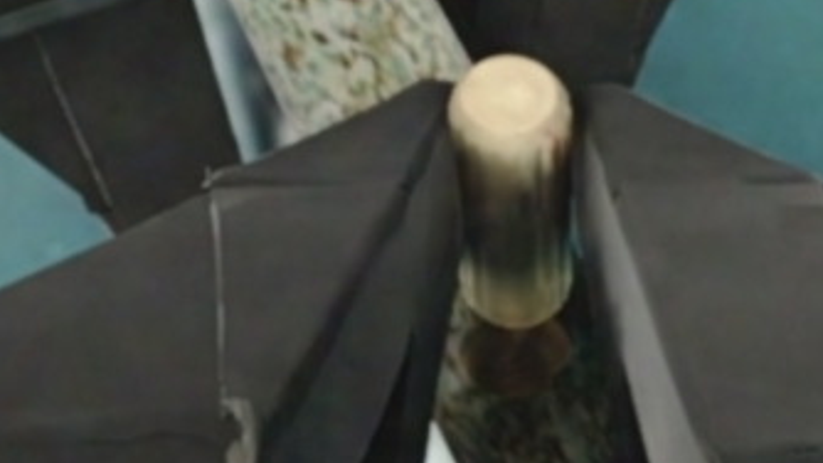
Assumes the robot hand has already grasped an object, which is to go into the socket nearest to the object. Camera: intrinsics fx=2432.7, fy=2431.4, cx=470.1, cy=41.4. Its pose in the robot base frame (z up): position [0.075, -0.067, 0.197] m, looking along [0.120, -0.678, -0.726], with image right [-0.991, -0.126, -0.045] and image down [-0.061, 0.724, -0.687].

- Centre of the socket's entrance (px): (517, 350)
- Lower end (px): (516, 293)
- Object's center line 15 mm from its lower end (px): (512, 175)
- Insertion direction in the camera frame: [0.05, 0.69, 0.73]
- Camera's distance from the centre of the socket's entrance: 17.8 cm
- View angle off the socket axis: 36°
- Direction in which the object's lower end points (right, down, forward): [0.03, 0.61, 0.79]
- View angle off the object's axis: 32°
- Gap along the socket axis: 2.7 mm
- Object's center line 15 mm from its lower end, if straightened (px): (509, 158)
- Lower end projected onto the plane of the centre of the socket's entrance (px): (517, 315)

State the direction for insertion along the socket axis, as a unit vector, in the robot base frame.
[0.00, 0.00, -1.00]

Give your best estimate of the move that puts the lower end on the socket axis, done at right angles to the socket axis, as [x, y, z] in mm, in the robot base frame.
[-0.4, 3.1, 0.0]

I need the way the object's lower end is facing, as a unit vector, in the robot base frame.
[0.02, -0.10, -0.99]

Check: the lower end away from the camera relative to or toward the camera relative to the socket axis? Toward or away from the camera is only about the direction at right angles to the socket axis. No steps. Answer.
Away

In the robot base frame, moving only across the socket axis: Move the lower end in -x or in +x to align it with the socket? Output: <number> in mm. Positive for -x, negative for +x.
0.4

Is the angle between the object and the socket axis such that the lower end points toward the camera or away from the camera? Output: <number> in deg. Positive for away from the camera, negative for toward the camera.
6
